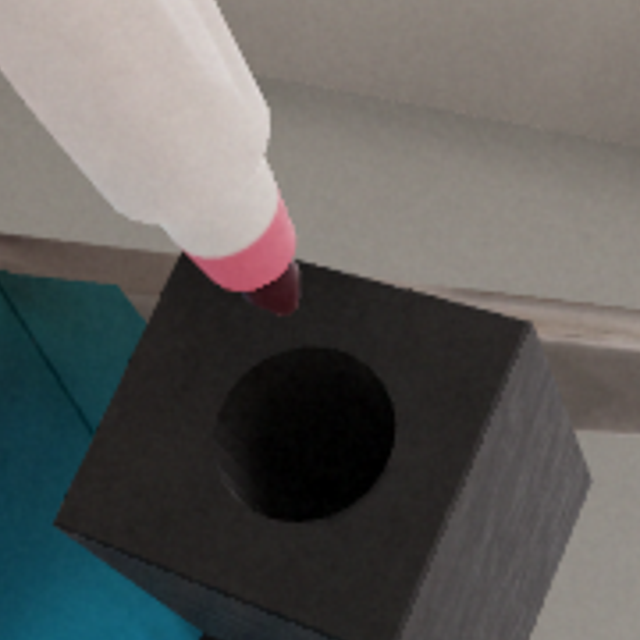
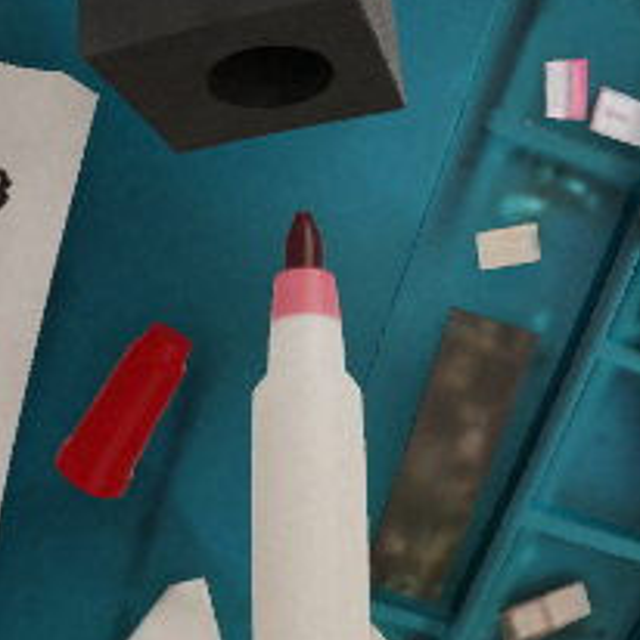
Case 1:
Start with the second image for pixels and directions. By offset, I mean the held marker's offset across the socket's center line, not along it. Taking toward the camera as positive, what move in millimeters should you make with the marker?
-4 mm

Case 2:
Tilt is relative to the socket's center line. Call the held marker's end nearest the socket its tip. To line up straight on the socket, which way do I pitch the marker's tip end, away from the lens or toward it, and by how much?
Toward the lens, 2°

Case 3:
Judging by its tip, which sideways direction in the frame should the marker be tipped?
Left

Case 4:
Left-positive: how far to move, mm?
3 mm
